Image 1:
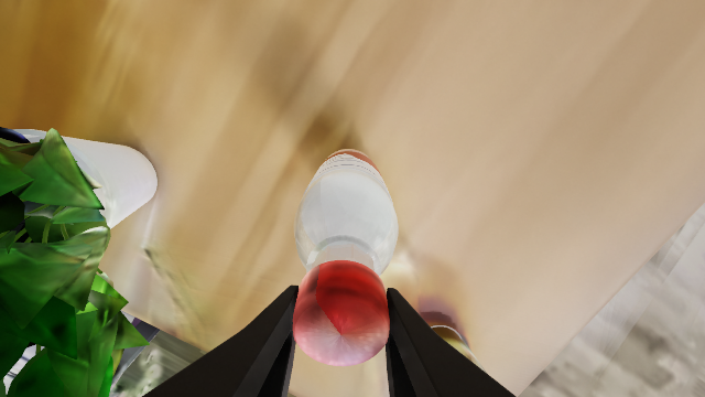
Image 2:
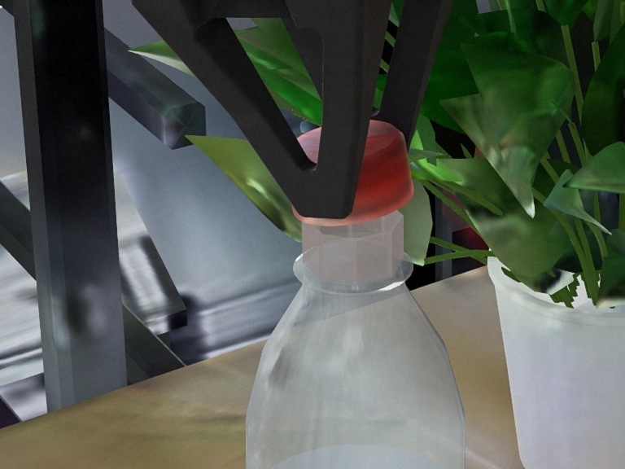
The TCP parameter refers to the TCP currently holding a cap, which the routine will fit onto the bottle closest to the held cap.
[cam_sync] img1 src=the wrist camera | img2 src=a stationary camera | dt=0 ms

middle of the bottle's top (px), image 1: (342, 289)
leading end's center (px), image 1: (342, 296)
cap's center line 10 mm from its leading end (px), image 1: (341, 317)
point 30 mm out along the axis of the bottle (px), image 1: (339, 345)
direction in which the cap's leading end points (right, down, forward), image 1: [-0.01, -0.42, 0.91]
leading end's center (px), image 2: (353, 200)
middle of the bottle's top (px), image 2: (352, 217)
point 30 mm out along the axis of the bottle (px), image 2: (351, 115)
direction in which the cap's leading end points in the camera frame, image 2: [0.18, 0.90, 0.39]
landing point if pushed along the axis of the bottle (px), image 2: (353, 217)
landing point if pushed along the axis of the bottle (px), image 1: (342, 288)
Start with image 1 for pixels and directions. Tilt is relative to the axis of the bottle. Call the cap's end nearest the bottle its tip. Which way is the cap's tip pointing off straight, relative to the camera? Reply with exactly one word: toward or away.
toward
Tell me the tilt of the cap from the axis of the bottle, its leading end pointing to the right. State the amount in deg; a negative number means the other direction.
-1
